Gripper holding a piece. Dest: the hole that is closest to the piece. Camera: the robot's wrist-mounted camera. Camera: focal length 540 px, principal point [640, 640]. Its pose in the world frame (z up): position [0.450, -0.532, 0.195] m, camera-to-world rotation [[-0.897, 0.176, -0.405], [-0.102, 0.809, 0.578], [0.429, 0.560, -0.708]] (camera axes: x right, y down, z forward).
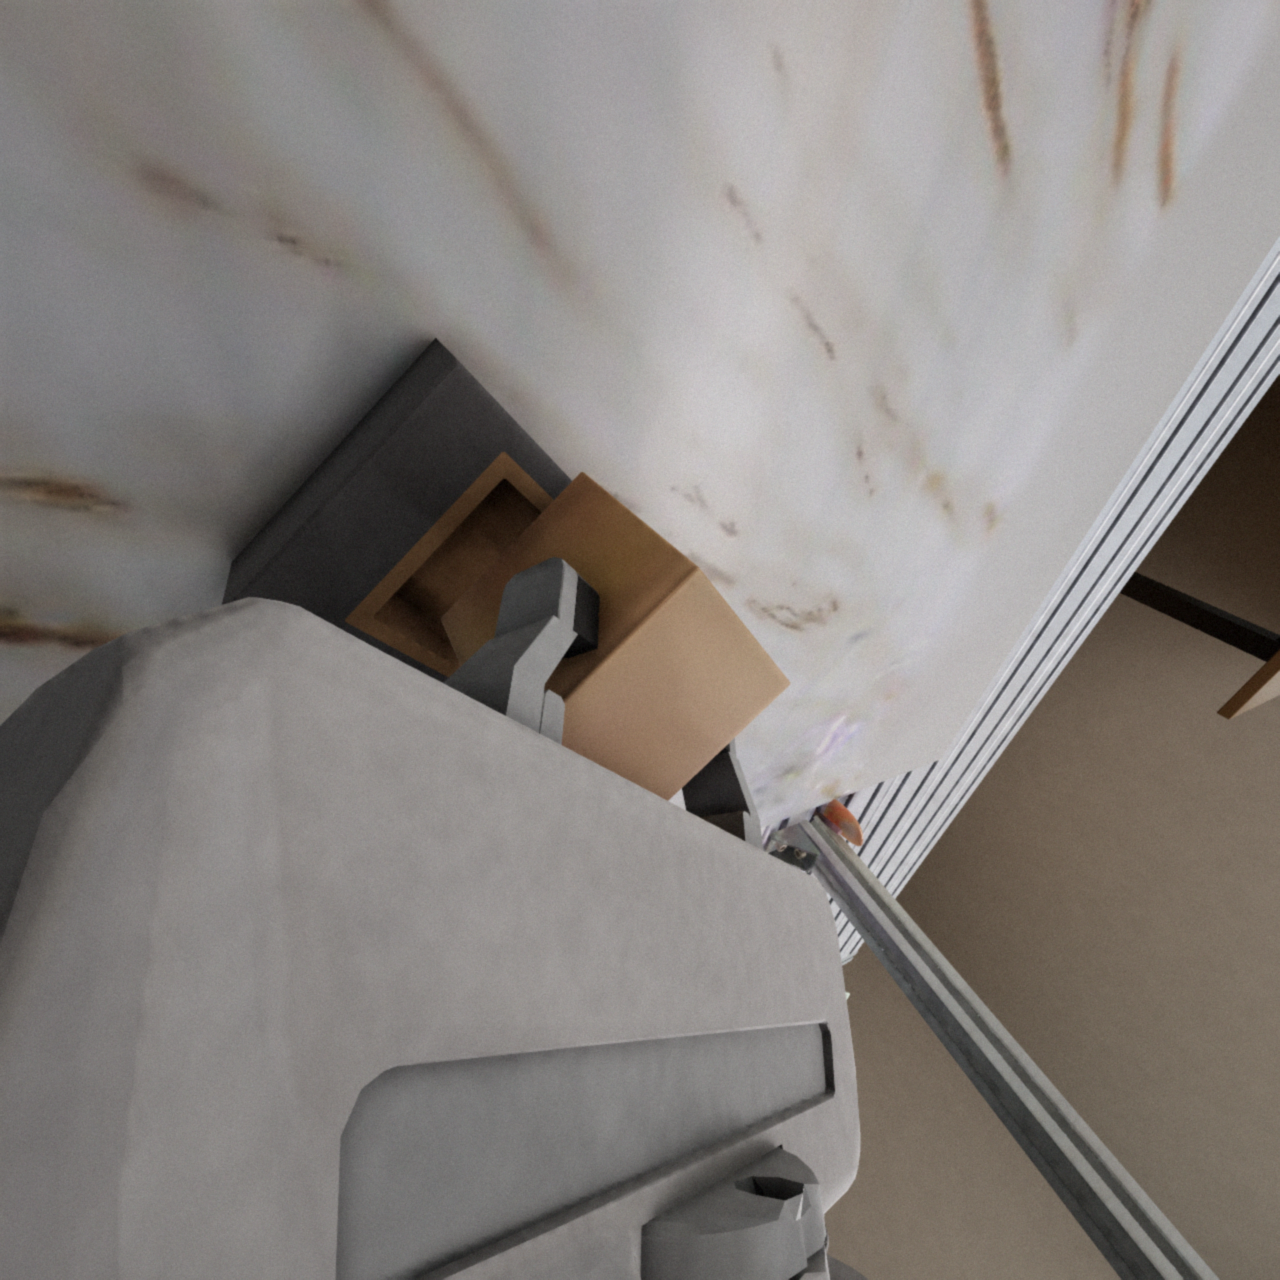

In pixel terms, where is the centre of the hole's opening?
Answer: [507, 601]
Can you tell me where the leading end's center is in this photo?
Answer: [572, 600]
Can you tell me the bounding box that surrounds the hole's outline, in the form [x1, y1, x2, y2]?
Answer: [369, 477, 621, 695]
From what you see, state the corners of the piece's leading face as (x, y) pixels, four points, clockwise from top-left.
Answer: [581, 470], [682, 585], [566, 700], [436, 618]
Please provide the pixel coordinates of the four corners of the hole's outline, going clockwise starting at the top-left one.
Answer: [504, 477], [621, 587], [510, 695], [369, 618]
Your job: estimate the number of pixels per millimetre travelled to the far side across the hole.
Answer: 2.4
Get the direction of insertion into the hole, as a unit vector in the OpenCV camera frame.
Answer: [-0.43, -0.56, 0.71]
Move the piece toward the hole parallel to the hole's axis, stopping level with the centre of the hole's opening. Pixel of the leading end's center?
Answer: [552, 570]
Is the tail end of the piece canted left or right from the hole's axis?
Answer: right
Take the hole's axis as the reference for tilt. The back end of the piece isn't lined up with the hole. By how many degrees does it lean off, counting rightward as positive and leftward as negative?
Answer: +2.5°
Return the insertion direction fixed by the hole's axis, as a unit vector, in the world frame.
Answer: [0.00, 0.00, -1.00]
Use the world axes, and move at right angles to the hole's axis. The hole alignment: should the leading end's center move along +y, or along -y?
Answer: +y
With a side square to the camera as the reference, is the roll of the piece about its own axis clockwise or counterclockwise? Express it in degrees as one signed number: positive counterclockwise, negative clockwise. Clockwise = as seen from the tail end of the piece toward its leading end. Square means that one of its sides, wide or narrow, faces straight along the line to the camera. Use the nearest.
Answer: 9.5
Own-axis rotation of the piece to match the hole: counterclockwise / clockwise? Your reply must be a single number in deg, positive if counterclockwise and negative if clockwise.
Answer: 1.1
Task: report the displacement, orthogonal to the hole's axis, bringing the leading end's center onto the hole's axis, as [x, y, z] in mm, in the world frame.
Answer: [16.5, 9.9, 0.0]
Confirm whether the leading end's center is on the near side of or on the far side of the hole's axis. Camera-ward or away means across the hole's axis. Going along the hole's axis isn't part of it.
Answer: near side
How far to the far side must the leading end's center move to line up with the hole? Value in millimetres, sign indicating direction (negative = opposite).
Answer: 2
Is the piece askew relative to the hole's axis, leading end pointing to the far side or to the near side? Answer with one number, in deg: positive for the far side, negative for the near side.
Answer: 0.2
